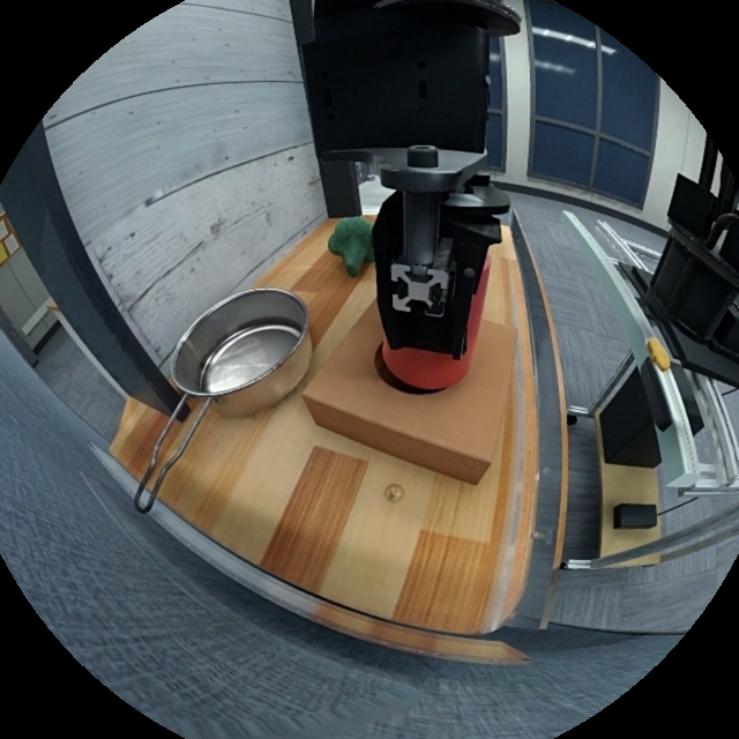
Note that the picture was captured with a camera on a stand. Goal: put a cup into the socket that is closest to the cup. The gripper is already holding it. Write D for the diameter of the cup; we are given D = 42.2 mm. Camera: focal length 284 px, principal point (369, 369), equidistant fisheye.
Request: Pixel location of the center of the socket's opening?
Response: (419, 357)

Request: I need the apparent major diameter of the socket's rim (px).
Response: 90 px

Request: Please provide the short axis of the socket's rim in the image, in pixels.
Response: 66 px

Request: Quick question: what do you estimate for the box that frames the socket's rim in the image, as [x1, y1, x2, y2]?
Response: [374, 328, 464, 394]

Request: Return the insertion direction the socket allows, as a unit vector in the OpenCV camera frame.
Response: [0.11, 0.66, 0.75]

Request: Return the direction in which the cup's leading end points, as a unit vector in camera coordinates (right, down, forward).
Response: [0.02, 0.63, 0.78]

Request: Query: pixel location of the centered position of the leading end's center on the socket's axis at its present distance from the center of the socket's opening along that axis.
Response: (419, 353)

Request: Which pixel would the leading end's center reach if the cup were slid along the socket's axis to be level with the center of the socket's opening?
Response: (427, 356)

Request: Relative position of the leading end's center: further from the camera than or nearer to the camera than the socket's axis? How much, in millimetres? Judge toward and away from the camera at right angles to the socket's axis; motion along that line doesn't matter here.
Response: Further, 0.7 mm
